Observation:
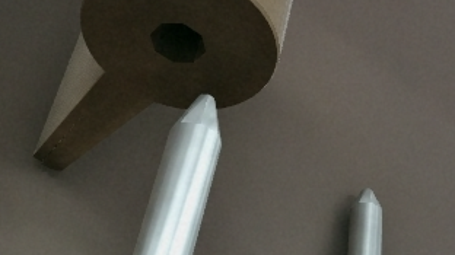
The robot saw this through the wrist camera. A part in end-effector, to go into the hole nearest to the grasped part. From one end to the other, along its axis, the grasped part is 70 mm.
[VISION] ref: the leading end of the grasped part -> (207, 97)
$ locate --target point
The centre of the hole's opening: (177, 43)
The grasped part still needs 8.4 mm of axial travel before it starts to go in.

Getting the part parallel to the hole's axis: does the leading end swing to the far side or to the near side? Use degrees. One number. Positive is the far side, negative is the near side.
5.6
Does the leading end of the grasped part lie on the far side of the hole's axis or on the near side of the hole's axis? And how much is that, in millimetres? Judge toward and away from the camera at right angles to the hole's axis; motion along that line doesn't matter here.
0 mm
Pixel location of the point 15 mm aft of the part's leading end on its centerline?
(182, 185)
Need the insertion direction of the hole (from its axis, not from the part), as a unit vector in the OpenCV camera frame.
[0.21, -0.81, 0.55]
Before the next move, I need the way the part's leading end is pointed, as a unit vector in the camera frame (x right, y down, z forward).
[0.23, -0.86, 0.46]
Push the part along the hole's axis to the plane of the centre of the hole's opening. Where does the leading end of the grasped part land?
(218, 55)
